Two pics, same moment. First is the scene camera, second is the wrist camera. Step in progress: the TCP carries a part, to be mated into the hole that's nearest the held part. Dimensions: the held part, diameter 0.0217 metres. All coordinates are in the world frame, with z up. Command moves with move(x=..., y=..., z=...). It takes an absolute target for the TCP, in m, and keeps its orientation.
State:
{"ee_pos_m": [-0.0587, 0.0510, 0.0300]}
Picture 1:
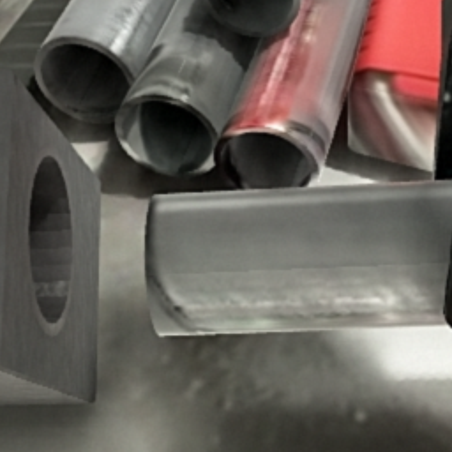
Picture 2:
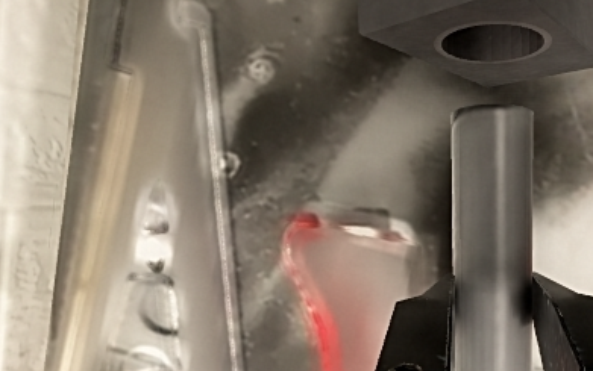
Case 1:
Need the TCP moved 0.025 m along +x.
move(x=-0.0337, y=0.0510, z=0.0300)
